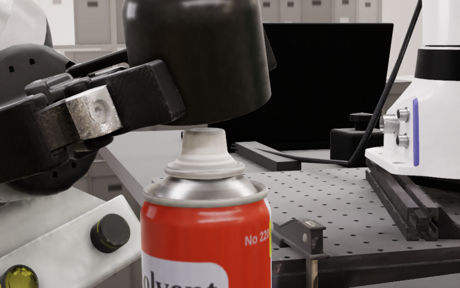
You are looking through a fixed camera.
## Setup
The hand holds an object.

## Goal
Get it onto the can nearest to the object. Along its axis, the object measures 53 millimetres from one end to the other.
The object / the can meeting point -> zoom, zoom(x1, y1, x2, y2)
zoom(100, 0, 280, 180)
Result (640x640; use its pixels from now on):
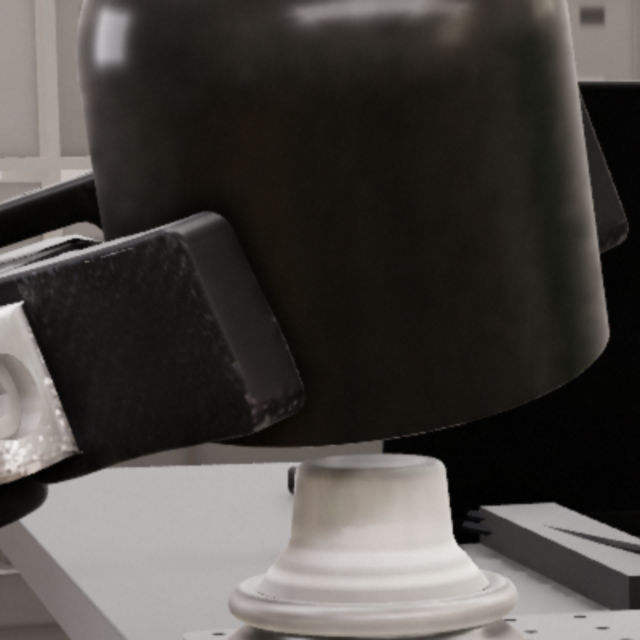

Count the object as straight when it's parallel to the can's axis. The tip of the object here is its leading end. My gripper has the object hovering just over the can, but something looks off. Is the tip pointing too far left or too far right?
Too far right.

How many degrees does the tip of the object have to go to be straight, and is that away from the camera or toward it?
14°, toward the camera

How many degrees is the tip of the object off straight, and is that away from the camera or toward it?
14°, away from the camera

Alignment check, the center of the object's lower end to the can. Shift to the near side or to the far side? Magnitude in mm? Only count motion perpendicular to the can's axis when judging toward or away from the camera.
3.4 mm to the far side

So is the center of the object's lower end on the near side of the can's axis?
Yes

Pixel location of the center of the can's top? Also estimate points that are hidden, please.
(371, 461)

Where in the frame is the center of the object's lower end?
(370, 360)

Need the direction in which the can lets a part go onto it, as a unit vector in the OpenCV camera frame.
[0.02, 0.99, 0.13]

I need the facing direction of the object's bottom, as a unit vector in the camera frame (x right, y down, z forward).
[0.13, 0.92, 0.36]

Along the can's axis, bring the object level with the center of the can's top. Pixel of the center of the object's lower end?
(372, 464)
